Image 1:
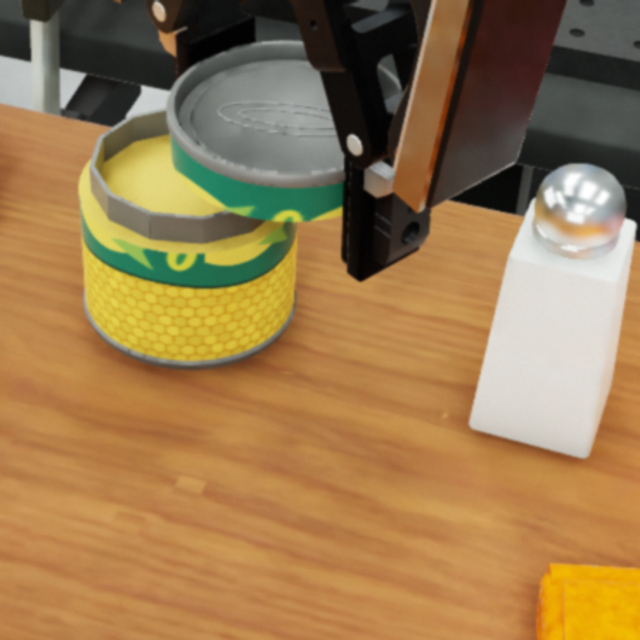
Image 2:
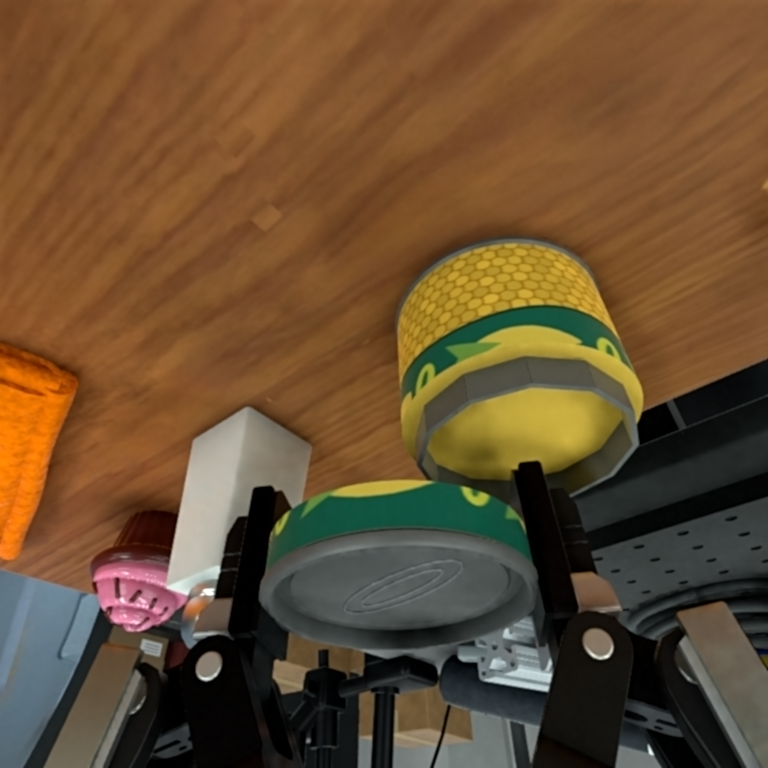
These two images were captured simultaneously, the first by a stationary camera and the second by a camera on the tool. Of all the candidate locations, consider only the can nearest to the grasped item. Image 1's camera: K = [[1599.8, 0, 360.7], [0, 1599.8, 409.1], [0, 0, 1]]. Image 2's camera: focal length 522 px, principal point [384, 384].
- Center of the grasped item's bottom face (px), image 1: [289, 150]
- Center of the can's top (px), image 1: [189, 159]
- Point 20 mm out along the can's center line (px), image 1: [189, 98]
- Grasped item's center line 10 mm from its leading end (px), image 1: [290, 118]
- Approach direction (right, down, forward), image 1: [-0.07, 0.73, 0.68]
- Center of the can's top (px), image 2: [525, 455]
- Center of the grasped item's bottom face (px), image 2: [397, 549]
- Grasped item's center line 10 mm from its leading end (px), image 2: [399, 589]
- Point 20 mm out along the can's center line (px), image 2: [542, 527]
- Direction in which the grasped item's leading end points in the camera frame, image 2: [-0.02, -0.73, 0.68]
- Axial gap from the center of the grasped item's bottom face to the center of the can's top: 19.5 mm
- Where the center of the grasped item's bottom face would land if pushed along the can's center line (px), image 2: [395, 481]
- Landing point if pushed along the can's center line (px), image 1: [287, 209]

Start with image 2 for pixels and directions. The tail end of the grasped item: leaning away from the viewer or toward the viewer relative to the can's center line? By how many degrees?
Toward, 1 degree

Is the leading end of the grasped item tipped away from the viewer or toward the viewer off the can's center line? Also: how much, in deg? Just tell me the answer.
Away, 1 degree

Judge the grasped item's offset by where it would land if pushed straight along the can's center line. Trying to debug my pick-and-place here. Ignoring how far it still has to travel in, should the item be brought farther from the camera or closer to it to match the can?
Closer

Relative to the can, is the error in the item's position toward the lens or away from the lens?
Away from the lens

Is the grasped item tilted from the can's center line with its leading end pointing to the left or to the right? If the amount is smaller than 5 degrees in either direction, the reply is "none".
none
